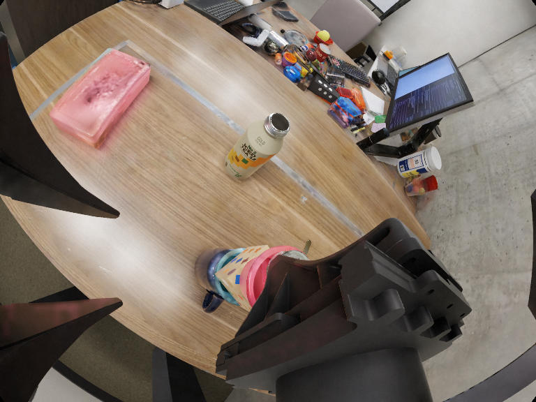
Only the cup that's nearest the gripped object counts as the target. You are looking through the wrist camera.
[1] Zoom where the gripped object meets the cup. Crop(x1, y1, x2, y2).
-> crop(220, 190, 380, 350)
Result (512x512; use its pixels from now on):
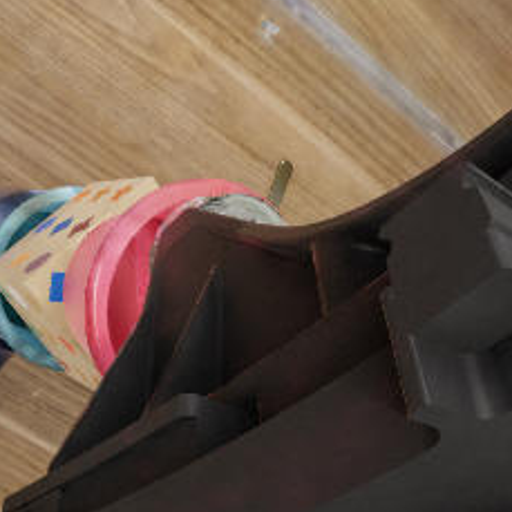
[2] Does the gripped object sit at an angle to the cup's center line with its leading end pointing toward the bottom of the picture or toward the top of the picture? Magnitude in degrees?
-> 0.1° up
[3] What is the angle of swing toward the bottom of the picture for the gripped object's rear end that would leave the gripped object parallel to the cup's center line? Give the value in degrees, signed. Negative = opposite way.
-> -0.1
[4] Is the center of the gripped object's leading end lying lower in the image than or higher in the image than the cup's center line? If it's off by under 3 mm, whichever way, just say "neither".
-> Higher
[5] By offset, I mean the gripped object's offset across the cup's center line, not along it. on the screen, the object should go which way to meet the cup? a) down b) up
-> a
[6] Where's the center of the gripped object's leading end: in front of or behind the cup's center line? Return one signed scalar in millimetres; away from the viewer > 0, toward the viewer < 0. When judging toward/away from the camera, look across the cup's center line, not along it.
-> -5.0
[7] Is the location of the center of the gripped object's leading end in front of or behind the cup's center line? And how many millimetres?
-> 5.0 mm in front
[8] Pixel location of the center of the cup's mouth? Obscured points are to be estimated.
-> (210, 305)
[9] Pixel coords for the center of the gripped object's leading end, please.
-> (208, 264)
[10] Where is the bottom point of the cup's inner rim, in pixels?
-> (191, 411)
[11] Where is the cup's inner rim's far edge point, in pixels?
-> (297, 316)
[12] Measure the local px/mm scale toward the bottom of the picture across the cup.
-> 3.6
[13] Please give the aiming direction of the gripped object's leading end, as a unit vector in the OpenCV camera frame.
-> [-0.45, 0.22, 0.87]
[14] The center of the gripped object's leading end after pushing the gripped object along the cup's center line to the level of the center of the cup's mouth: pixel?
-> (200, 264)
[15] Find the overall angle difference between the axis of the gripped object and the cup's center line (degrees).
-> 0.3
